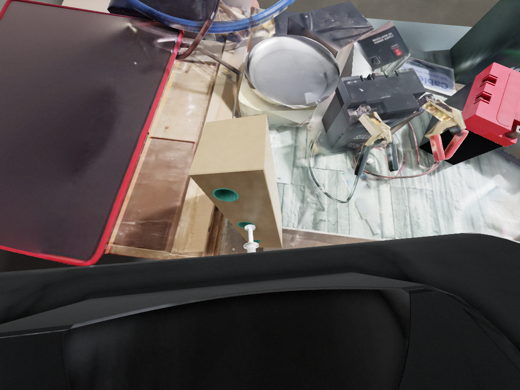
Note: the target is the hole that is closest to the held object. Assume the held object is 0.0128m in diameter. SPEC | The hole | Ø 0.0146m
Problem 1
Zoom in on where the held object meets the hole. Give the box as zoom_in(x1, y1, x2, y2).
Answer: zoom_in(200, 180, 300, 280)
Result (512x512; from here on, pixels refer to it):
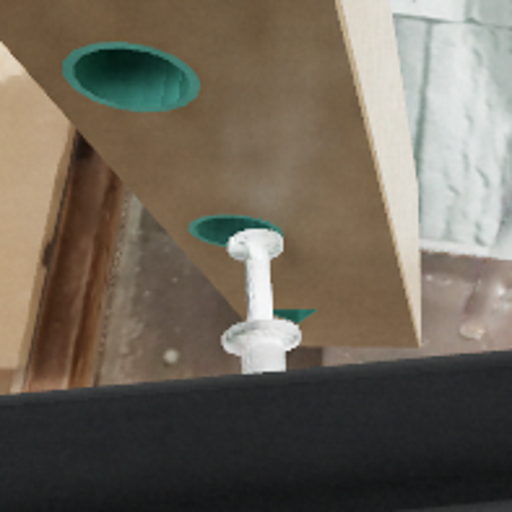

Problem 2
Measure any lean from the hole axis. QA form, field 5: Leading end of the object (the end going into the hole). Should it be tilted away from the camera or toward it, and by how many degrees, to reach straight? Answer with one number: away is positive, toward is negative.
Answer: -8°

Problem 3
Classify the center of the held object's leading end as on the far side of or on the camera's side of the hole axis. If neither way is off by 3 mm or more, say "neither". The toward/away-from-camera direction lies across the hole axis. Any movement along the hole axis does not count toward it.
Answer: neither

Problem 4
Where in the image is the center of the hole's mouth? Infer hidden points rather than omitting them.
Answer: (235, 232)

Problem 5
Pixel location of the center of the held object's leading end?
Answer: (255, 242)

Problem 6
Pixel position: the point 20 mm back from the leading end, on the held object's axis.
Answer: (262, 350)

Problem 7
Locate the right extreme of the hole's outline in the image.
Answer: (276, 235)

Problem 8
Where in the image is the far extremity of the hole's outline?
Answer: (235, 245)

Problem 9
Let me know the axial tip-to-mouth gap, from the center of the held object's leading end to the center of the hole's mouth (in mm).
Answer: 1.9 mm

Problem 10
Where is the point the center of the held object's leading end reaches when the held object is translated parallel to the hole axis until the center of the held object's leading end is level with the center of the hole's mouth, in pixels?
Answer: (256, 232)
